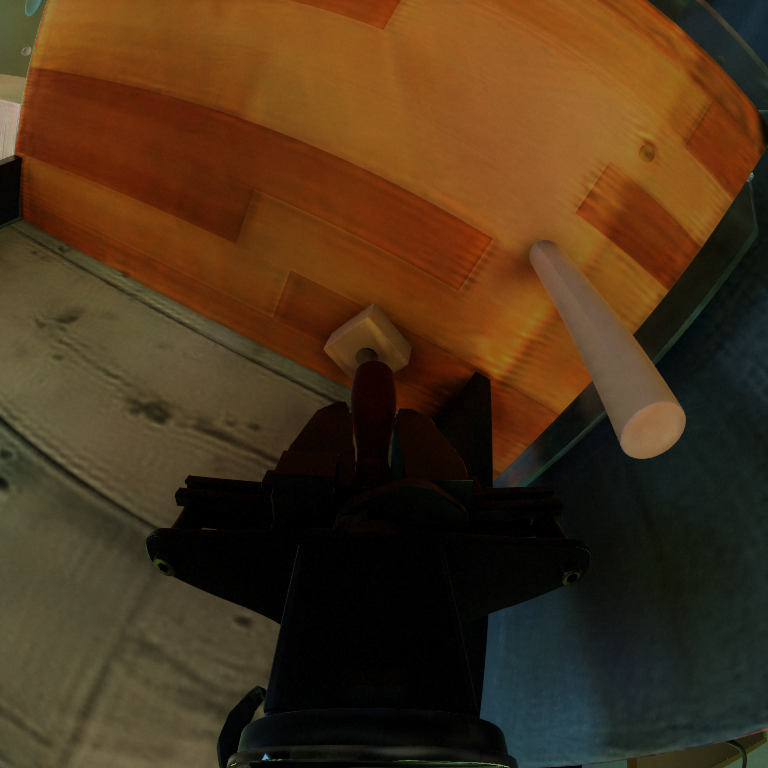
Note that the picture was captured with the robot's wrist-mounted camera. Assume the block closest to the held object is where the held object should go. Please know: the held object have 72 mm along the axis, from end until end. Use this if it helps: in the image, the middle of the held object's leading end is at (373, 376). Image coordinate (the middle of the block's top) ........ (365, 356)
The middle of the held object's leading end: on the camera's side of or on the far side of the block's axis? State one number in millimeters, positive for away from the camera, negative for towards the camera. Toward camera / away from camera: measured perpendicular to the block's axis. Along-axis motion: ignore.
-2.3

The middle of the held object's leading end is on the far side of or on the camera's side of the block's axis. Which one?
camera's side

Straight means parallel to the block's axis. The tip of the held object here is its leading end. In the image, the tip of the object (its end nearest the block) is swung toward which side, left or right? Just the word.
left

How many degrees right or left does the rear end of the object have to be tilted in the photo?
9.2° left.

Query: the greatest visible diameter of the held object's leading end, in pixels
40

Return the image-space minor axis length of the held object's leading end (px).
33

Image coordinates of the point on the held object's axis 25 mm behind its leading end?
(373, 414)

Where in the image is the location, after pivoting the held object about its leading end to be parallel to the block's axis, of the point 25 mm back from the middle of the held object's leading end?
(362, 413)

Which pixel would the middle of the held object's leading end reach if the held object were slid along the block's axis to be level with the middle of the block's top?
(380, 357)
